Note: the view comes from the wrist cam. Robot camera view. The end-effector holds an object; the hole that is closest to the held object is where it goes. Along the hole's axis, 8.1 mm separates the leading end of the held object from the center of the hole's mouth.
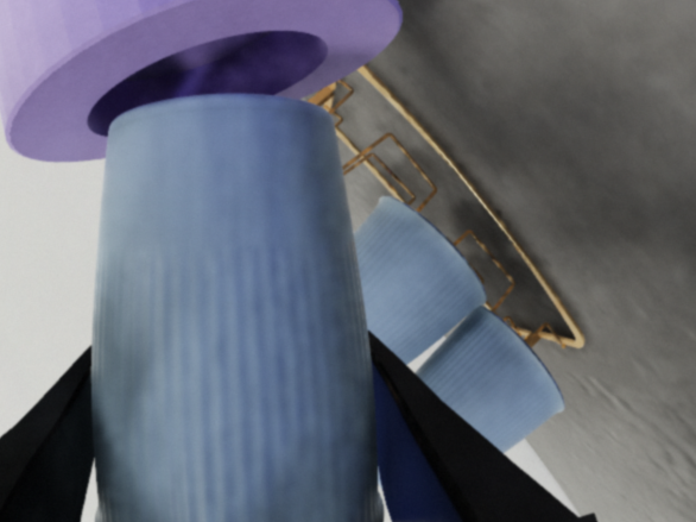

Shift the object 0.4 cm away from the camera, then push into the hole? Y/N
No. That move goes the wrong way. Tilt the object's rear end 16° right, pivoting on its leading end. Move the object 0.4 cm toward the camera. Then push it straight in.
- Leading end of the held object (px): [221, 122]
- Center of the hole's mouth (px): [209, 90]
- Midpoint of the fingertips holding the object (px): [233, 345]
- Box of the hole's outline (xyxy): [88, 31, 327, 137]
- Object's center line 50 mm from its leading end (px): [228, 314]
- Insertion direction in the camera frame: [-0.31, -0.94, -0.12]
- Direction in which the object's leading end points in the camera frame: [-0.04, -0.99, -0.12]
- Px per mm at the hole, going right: 4.0
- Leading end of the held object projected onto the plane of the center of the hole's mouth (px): [211, 94]
